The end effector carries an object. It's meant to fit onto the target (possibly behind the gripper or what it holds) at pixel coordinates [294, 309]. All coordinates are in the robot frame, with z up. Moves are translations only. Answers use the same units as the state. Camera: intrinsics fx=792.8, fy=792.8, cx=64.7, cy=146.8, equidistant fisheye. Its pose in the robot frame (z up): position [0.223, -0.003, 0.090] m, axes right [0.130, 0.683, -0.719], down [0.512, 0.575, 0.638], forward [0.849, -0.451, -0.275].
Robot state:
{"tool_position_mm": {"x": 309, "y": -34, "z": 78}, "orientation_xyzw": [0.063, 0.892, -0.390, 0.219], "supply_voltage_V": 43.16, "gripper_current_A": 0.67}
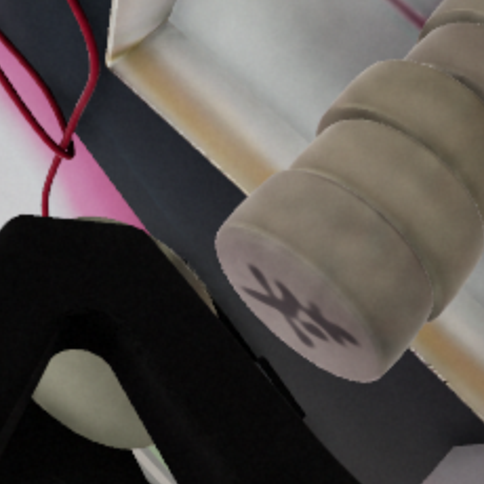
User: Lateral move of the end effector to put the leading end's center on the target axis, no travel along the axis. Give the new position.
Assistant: {"x": 309, "y": -19, "z": 78}
